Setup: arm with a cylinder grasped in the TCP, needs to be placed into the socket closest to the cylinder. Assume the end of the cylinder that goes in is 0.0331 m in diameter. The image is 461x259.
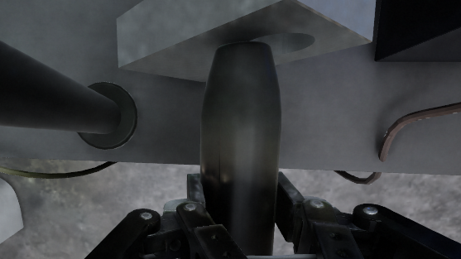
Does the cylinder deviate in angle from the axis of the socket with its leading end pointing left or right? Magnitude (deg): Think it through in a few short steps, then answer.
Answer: Leading end at x=242, y=46
50 mm back along its center line: x=238, y=154
If it were straight, that would be at x=240, y=155
The difference has a component of 2.1 px left
At about 2.07 px/mm, that's 2.1 / 2.07 = 1.0 mm
Its back end leans asin(1.0 / 50) = 1° that way, so its leading end points right
Answer: Right, 1°
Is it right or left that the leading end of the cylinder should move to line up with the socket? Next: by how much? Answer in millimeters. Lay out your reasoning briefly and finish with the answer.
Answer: Leading end at x=242, y=46, socket at x=276, y=45
Gap along the axis ≈ 3.2 mm
Pushed straight in, it lands at x=242, y=38
Its miss has a component of 34.5 px left
Scale that way ≈ 2.2 px/mm
Offset = 34.5 / 2.2 = 15.7 mm
Answer: Right, 15.7 mm
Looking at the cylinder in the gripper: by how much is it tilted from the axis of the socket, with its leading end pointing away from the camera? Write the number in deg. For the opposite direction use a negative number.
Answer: -6
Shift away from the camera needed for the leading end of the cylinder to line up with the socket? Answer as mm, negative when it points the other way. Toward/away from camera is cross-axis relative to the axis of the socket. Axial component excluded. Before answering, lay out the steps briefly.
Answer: Leading end at x=242, y=46, socket at x=276, y=45
Gap along the axis ≈ 3.2 mm
Pushed straight in, it lands at x=242, y=38
Its miss has a component of 10.1 px toward the camera
Scale that way ≈ 0.66 px/mm
Offset = 10.1 / 0.66 = 15.3 mm
Answer: 15.3
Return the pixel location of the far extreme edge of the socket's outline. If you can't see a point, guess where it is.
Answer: x=274, y=54
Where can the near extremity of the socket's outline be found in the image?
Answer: x=279, y=33
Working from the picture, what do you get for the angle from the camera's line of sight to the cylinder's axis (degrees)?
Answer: 79°
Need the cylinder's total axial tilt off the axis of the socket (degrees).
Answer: 6°
